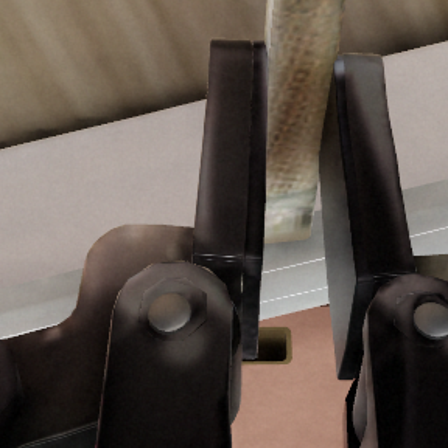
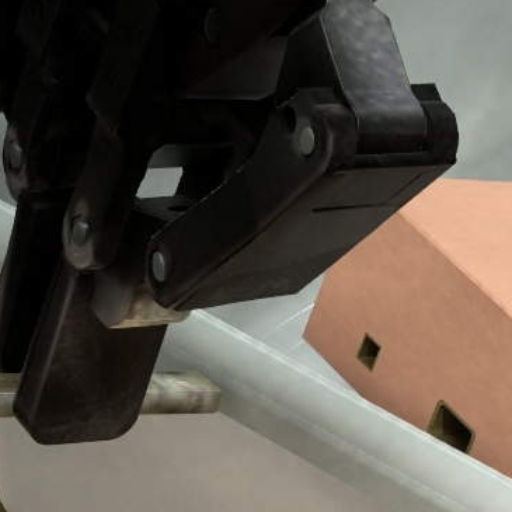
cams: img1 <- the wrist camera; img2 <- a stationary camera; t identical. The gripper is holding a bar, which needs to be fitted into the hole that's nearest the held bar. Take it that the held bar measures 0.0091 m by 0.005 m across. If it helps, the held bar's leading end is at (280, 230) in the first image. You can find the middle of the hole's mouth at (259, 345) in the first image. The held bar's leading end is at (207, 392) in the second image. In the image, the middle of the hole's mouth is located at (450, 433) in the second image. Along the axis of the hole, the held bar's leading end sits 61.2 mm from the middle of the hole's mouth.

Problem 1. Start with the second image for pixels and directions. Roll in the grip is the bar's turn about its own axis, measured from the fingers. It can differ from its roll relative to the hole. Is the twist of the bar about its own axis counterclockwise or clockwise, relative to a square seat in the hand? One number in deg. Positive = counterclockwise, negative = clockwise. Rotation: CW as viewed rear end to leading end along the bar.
+9
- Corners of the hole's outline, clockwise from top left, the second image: (441, 402), (472, 433), (460, 464), (429, 433)
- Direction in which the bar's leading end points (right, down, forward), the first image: [-0.10, 0.65, 0.75]
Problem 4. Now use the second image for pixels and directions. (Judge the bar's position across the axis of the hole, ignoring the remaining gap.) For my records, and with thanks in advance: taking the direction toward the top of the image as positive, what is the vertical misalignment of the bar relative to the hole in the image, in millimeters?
+7.9 mm
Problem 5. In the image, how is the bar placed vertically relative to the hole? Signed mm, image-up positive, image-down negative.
+7.9 mm
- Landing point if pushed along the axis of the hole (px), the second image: (465, 392)
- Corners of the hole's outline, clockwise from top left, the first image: (232, 330), (286, 329), (287, 361), (232, 362)
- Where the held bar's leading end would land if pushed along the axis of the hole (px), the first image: (262, 386)
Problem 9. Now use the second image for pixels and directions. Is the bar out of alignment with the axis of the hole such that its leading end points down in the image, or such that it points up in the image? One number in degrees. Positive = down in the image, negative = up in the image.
-1
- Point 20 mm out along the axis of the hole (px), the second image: (370, 434)
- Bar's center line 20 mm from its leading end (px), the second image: (116, 393)
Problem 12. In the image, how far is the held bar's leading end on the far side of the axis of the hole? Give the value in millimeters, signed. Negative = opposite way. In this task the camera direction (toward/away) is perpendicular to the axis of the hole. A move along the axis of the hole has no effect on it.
-4.5
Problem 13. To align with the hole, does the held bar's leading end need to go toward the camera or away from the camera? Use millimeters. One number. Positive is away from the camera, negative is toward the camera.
+4.5
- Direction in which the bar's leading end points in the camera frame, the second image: [0.77, 0.02, 0.64]
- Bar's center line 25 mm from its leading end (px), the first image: (291, 135)
